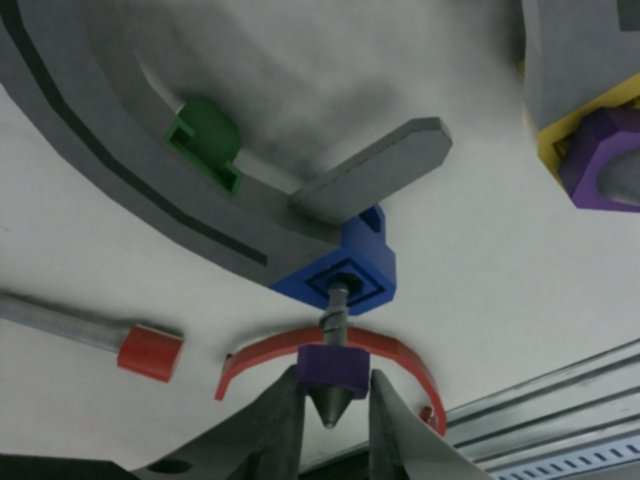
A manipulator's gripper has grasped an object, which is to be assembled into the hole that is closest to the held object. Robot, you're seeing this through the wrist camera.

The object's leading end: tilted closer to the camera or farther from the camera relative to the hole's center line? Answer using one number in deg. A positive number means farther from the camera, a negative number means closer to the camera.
-17
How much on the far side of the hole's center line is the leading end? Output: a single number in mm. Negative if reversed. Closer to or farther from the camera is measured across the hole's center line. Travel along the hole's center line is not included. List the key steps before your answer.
Leading end at (338, 285), hole at (344, 286)
Gap along the axis ≈ 1.9 mm
Pushed straight in, it lands at (339, 280)
Its miss has a component of 4.8 px closer to the camera
Scale that way ≈ 1.95 px/mm
Offset = 4.8 / 1.95 = 2.5 mm
Final answer: -2.5
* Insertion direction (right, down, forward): [0.10, -0.69, 0.72]
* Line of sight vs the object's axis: 67°
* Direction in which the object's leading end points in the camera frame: [0.08, -0.87, 0.48]
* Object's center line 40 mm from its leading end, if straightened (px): (329, 399)
